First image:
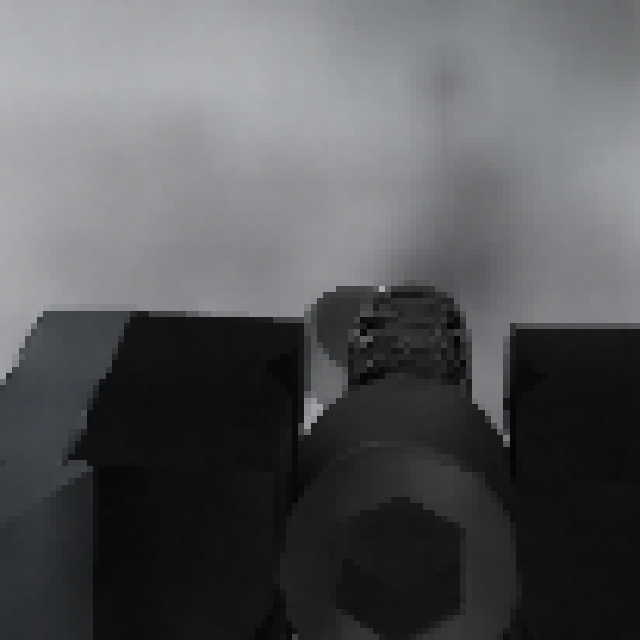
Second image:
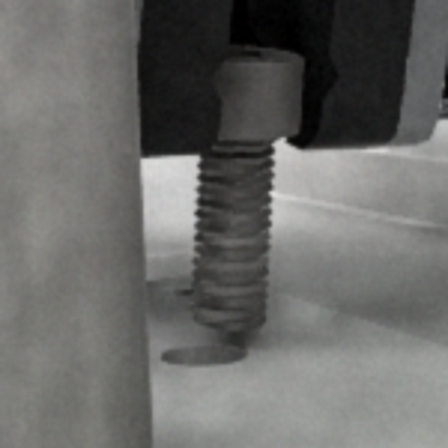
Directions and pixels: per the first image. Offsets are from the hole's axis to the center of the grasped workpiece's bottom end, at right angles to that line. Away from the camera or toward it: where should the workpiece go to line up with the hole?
Away from it
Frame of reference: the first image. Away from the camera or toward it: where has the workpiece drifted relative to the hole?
Toward it
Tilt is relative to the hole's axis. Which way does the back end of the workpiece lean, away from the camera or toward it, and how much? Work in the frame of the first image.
Away from the camera, 6 degrees.
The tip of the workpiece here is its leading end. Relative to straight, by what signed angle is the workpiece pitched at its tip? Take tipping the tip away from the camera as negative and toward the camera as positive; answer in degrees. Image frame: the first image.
+6°
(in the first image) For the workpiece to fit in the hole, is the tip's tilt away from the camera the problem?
No
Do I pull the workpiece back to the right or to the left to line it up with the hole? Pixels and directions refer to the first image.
left
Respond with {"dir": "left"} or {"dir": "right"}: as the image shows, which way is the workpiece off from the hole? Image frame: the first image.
{"dir": "right"}
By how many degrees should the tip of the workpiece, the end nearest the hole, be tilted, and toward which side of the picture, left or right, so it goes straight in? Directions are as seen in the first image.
4° to the right
